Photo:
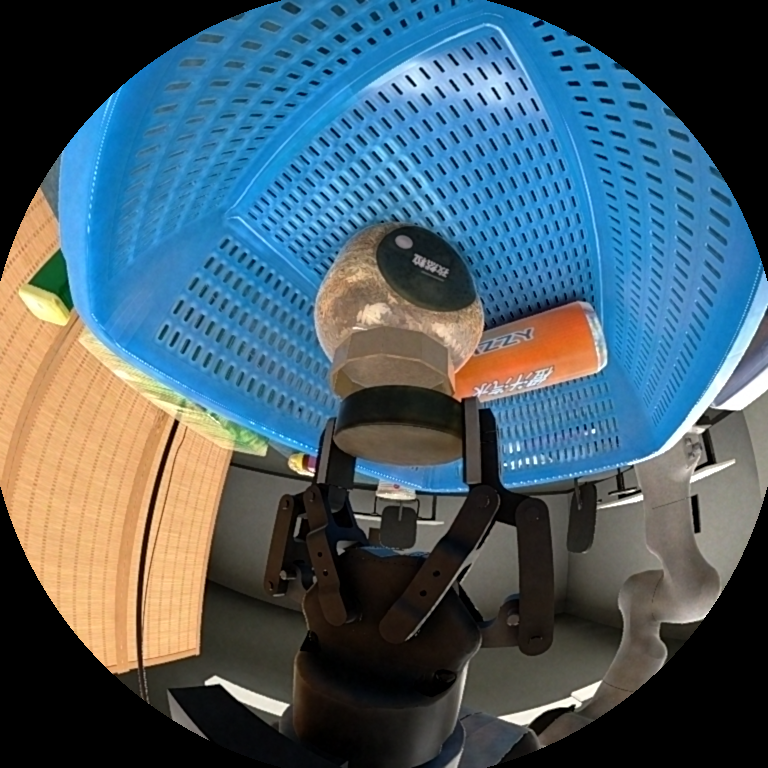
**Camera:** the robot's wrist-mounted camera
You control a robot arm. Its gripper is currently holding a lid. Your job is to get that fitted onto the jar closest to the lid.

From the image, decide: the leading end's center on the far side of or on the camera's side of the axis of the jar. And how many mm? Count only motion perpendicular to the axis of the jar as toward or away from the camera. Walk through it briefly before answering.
Leading end at x=404, y=417, jar at x=390, y=391
Gap along the axis ≈ 5.9 mm
Pushed straight on, it lands at x=404, y=407
Its miss has a component of 13.7 px away from the camera
Scale that way ≈ 0.93 px/mm
Offset = 13.7 / 0.93 = 14.7 mm
So: 14.7 mm to the far side
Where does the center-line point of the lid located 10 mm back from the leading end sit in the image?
x=402, y=436
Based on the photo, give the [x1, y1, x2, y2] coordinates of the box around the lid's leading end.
[339, 383, 469, 439]
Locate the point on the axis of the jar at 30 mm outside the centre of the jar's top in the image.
x=383, y=454
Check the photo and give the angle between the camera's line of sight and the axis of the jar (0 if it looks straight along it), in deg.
61
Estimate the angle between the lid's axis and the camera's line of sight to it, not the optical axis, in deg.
66
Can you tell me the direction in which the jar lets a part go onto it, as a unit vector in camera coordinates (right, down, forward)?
[0.10, -0.86, 0.50]
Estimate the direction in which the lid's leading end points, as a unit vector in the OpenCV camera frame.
[0.10, -0.85, 0.51]
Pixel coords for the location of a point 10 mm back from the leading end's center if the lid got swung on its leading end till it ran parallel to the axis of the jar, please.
x=402, y=436
